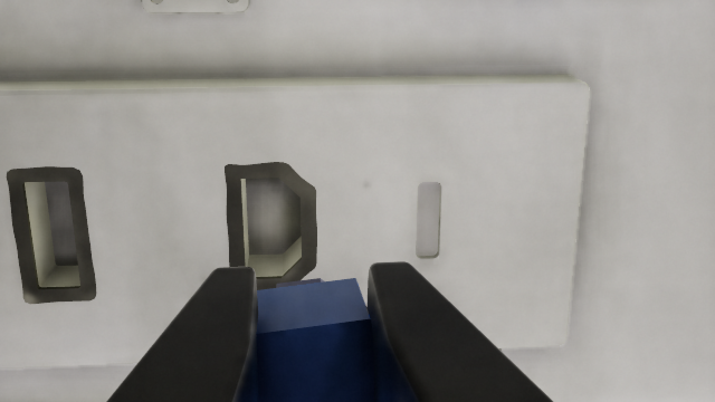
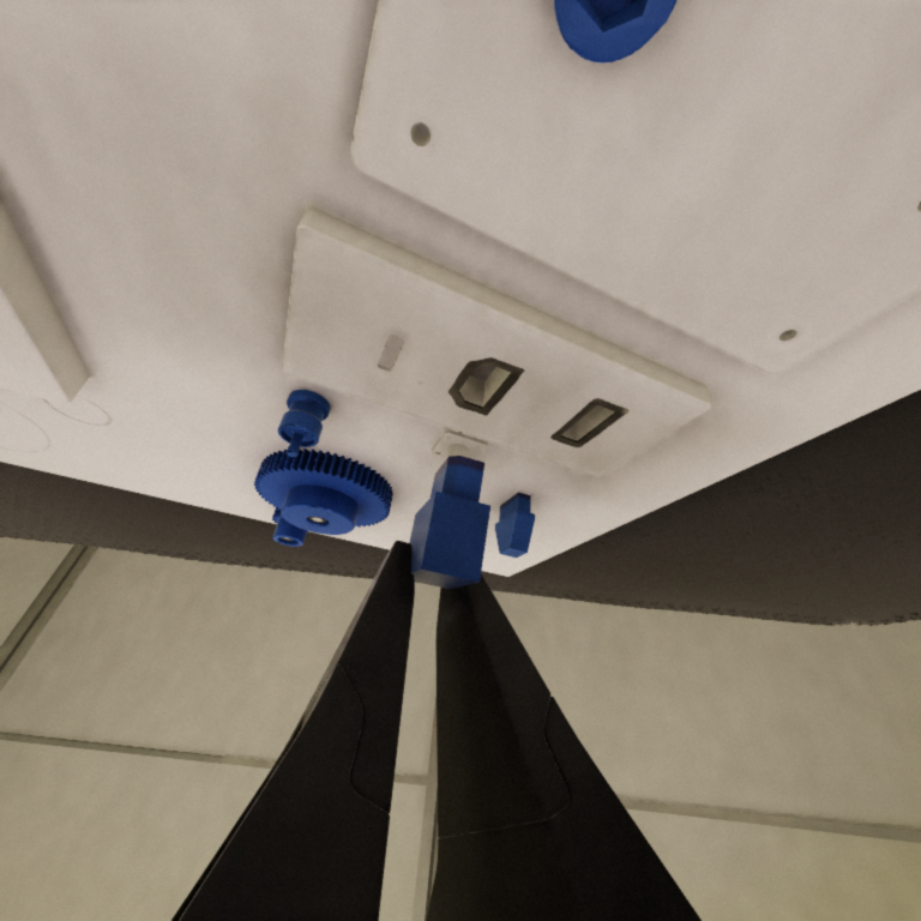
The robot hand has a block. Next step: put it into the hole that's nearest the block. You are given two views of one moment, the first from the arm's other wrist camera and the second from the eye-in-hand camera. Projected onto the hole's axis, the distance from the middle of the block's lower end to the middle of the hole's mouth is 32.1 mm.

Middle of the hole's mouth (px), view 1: (271,229)
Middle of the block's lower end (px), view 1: (313,339)
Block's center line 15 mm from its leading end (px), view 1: (317,383)
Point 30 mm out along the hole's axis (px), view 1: (265,305)
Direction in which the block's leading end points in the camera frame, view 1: [-0.09, -0.16, 0.98]
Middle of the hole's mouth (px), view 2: (481,386)
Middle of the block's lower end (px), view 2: (457,469)
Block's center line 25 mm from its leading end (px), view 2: (437,576)
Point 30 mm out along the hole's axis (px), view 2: (474,476)
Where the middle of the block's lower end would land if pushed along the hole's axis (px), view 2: (468,370)
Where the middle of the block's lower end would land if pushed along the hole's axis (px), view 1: (308,251)
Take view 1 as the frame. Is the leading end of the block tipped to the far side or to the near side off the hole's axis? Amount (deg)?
Far side, 8.7 deg
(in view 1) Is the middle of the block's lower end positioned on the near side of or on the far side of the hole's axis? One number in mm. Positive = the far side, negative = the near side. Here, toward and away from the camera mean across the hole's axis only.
4.0
